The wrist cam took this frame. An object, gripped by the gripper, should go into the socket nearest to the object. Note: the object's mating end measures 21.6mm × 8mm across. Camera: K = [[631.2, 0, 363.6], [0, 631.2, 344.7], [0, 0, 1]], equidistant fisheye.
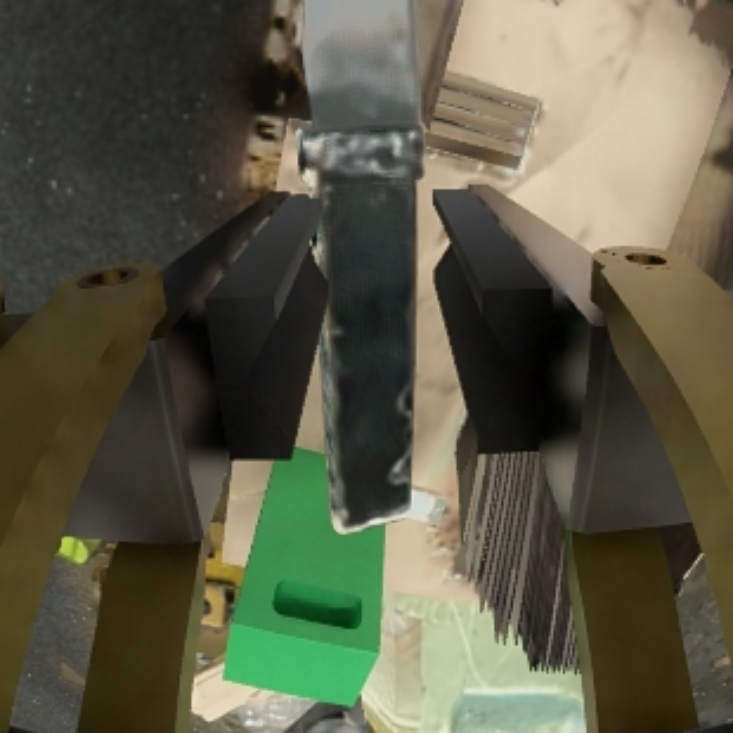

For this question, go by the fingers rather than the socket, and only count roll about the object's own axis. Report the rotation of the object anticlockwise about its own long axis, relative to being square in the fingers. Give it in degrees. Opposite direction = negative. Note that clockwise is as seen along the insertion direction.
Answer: 19
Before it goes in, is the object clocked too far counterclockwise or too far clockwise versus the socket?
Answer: counterclockwise
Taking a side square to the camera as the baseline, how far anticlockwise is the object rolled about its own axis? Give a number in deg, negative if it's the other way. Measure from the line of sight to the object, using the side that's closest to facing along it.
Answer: 18
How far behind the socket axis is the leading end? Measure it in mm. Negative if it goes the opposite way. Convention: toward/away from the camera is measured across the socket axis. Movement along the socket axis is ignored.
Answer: 4.9
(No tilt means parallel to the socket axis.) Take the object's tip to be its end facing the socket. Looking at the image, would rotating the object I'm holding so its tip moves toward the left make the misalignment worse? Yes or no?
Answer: No
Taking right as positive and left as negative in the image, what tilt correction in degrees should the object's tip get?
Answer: -15°
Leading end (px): [371, 521]
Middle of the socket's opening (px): [318, 604]
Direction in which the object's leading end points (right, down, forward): [0.02, 0.88, 0.47]
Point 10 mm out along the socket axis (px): [324, 585]
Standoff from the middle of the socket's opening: 36.4 mm
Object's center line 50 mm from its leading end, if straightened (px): [426, 367]
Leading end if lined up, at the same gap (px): [344, 525]
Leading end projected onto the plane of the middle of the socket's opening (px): [341, 599]
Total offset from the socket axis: 8.0 mm
